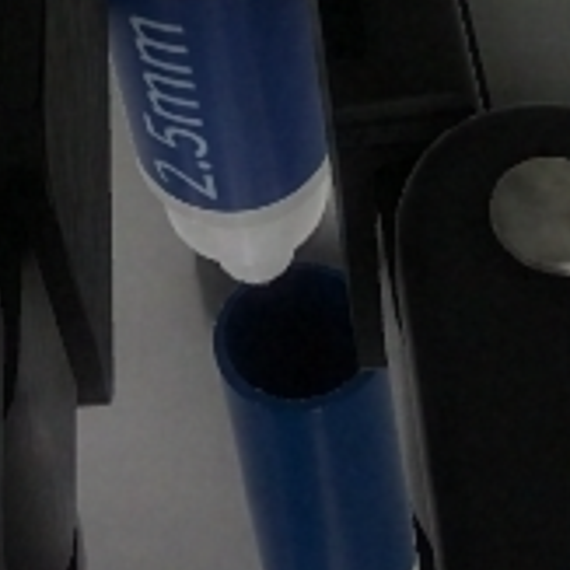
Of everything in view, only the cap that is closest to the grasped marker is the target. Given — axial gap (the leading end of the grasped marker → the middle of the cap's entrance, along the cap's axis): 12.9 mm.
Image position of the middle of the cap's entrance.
[298, 331]
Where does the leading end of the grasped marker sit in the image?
[260, 275]
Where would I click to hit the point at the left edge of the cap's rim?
[225, 344]
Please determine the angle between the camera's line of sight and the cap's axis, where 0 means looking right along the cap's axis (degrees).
37
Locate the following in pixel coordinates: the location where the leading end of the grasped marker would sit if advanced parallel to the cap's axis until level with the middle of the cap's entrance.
[278, 370]
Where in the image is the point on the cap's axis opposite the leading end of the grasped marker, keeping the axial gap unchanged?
[281, 237]
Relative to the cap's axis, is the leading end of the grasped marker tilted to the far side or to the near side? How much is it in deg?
14 deg to the far side
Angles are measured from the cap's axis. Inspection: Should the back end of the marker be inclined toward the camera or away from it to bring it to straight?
The back end should be inclined 14° away from the camera.
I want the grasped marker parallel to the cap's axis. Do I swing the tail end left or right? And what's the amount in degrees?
1 deg left
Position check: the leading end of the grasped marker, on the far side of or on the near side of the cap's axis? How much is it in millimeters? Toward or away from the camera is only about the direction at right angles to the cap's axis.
3.6 mm to the near side
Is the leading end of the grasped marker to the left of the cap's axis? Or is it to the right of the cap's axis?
Left
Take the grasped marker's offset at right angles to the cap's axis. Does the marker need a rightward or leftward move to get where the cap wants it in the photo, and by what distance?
Rightward, 2.4 mm
